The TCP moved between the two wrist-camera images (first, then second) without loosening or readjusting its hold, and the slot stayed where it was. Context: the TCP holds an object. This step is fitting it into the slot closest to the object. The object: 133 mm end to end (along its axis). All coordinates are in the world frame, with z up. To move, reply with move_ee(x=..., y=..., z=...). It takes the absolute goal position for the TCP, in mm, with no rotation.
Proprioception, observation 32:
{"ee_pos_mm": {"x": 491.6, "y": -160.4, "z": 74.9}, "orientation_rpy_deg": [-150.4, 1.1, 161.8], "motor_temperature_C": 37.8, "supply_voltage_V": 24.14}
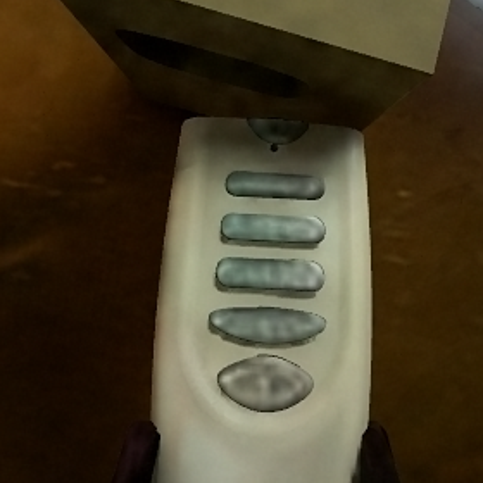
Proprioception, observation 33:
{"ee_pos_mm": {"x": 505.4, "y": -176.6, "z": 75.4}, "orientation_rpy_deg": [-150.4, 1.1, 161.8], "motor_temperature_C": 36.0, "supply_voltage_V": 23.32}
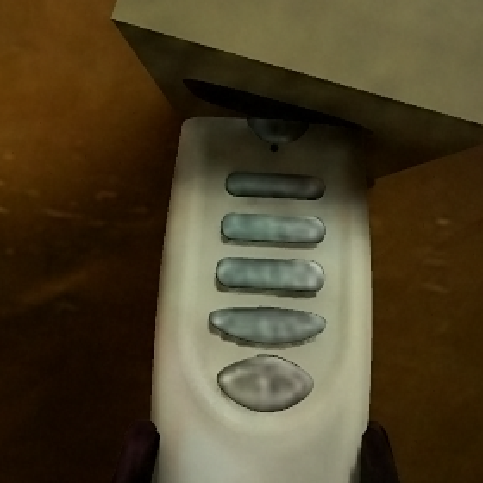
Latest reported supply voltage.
23.32 V
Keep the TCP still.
move_ee(x=505.4, y=-176.6, z=75.4)
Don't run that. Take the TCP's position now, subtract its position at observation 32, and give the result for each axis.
{"x": 13.8, "y": -16.2, "z": 0.5}
